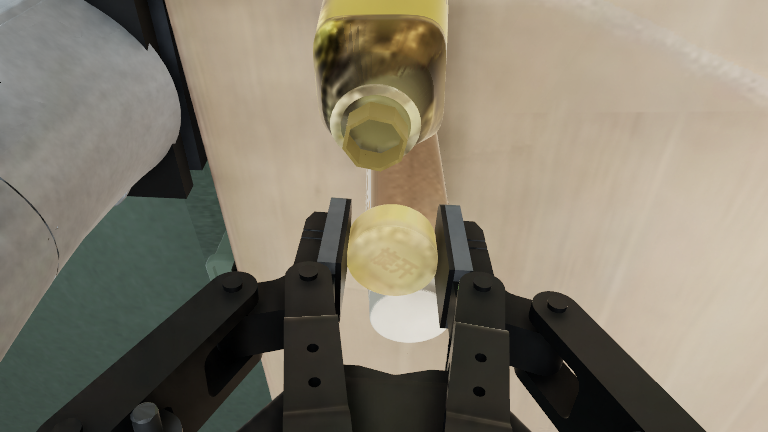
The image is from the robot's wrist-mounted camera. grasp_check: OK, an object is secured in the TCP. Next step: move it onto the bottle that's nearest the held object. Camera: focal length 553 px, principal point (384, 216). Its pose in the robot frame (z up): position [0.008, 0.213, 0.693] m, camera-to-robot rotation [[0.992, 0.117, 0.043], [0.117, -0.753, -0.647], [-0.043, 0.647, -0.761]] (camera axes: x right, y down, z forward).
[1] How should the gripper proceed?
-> Swing the object's rear end 6° further from the camera, pivoting on its leading end. Shift the object 8.5 mm to the left and 13.8 mm nearer to the camera. Then push it straight on.

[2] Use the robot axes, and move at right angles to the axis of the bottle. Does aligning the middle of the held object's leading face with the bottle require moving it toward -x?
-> yes

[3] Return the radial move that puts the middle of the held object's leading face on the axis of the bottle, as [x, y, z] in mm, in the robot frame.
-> [-9.3, 13.2, 0.0]

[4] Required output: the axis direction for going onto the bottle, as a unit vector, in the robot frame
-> [0.00, 0.00, -1.00]

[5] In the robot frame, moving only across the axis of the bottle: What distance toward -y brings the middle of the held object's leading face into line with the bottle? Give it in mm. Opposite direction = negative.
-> -13.2
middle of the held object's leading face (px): (391, 238)
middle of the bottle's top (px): (374, 144)
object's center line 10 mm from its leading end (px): (390, 256)
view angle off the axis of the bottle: 33°
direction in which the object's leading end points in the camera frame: [0.04, -0.56, 0.83]
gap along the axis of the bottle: 36.0 mm
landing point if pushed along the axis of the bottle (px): (394, 176)
